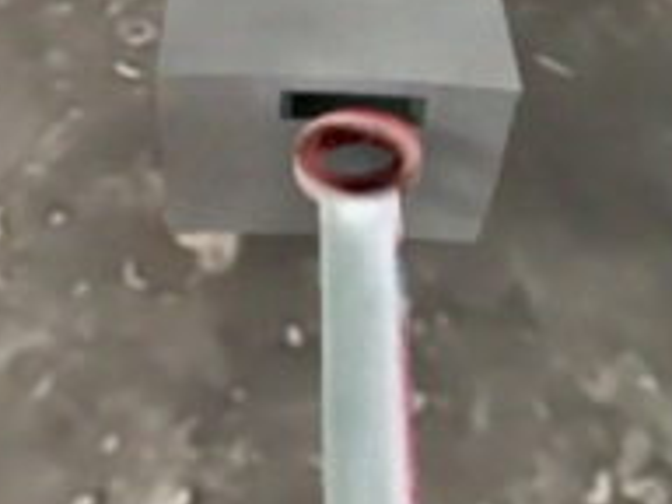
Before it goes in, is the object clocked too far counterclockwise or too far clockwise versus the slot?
counterclockwise
